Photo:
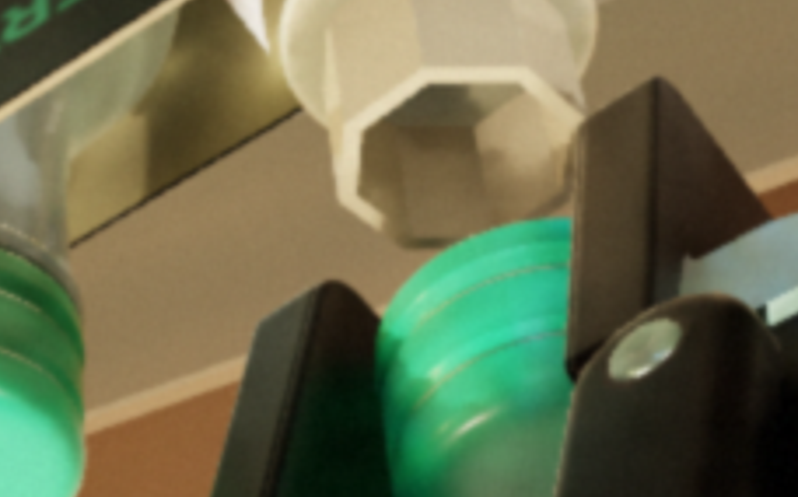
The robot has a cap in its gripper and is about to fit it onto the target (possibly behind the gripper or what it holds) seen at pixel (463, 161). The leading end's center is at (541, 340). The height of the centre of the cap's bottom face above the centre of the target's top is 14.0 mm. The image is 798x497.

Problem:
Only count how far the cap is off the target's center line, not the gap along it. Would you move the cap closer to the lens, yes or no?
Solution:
Yes

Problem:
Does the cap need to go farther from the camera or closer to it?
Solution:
Closer to the camera, by 7 mm.
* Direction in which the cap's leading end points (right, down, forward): [-0.17, -0.70, 0.69]
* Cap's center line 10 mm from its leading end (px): (561, 437)
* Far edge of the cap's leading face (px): (562, 450)

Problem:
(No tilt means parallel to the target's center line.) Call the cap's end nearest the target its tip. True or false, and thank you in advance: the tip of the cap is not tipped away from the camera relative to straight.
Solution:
False

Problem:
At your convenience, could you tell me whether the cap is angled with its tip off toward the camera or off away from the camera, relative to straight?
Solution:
Away
